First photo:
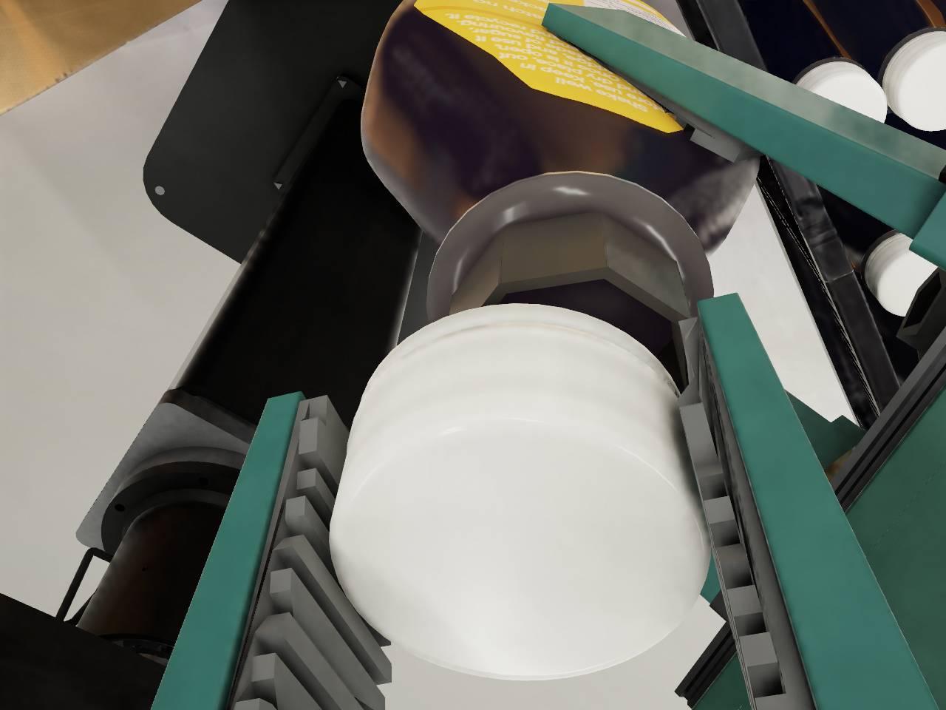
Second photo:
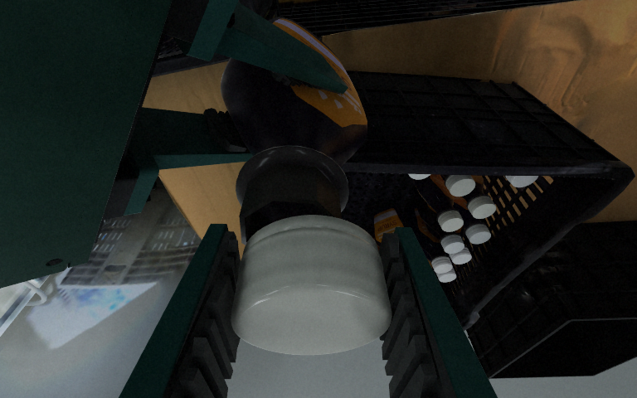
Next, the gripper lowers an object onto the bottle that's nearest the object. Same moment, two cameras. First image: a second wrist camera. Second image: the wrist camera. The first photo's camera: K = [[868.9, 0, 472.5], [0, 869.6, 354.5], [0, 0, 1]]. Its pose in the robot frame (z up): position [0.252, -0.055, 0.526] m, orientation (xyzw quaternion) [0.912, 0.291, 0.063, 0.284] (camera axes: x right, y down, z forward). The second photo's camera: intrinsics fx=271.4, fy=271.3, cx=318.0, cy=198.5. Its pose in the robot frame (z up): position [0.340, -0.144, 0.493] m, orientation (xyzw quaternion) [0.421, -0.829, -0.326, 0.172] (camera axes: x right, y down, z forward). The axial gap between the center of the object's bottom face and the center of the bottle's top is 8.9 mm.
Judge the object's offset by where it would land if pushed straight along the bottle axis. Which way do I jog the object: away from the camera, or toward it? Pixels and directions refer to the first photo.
toward

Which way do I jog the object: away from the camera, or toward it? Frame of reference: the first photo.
toward

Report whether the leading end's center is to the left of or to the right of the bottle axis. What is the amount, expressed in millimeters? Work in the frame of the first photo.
6.1 mm left

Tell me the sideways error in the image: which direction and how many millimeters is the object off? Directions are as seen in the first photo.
Left, 6.1 mm

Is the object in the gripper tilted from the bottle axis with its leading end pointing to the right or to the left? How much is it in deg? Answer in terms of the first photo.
0.8° right

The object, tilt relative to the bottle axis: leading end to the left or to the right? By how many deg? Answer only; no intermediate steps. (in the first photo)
0.8° right

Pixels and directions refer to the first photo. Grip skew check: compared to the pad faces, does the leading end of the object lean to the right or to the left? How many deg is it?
0.7° right

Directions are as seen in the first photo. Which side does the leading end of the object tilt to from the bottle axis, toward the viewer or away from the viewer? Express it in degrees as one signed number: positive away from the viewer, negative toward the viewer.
-0.8
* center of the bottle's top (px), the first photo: [571, 383]
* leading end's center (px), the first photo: [520, 441]
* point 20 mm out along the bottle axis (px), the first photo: [579, 499]
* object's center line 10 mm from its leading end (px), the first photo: [518, 504]
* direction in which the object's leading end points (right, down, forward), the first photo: [0.06, -0.57, 0.82]
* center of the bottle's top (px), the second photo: [290, 234]
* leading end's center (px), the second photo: [311, 259]
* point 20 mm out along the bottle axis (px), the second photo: [285, 297]
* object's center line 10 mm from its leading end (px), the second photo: [311, 293]
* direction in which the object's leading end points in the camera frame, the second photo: [-0.03, -0.68, 0.73]
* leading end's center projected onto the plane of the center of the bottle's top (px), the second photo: [311, 234]
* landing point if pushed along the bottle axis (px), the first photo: [520, 394]
